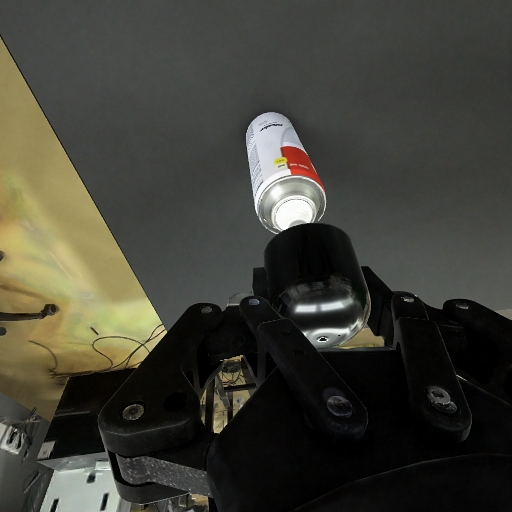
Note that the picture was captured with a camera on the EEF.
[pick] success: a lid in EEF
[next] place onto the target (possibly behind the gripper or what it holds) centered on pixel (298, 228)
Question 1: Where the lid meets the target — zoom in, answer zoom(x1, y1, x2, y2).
zoom(210, 210, 380, 380)
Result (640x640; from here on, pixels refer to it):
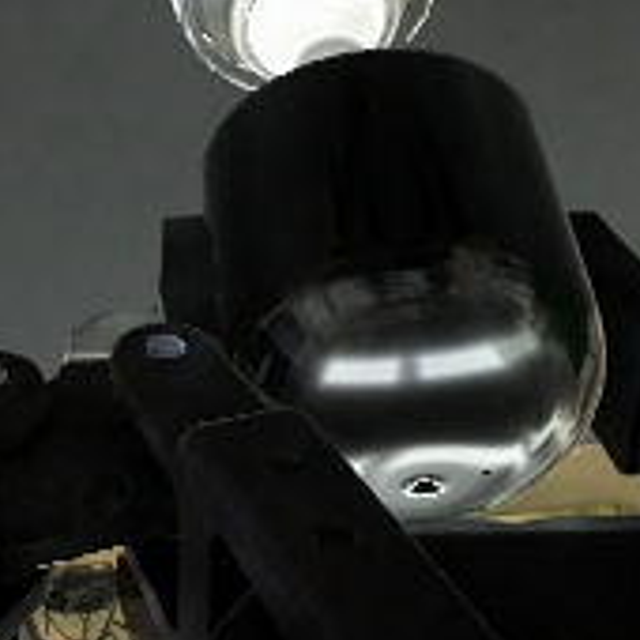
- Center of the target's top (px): (331, 68)
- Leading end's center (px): (367, 174)
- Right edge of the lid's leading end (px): (539, 134)
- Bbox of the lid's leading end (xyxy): [199, 46, 540, 276]
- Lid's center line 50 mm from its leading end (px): (421, 467)
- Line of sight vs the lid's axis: 49 deg
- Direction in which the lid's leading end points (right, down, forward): [-0.02, -0.74, 0.68]
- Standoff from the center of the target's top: 28 mm
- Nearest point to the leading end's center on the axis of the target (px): (364, 176)
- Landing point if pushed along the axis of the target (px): (333, 67)

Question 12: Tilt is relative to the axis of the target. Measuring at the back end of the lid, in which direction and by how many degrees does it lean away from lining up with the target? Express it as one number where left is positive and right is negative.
+5°

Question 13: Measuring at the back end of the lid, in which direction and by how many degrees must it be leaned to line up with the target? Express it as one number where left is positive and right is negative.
-5°

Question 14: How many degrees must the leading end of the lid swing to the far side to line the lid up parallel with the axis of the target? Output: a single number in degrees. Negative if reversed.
4
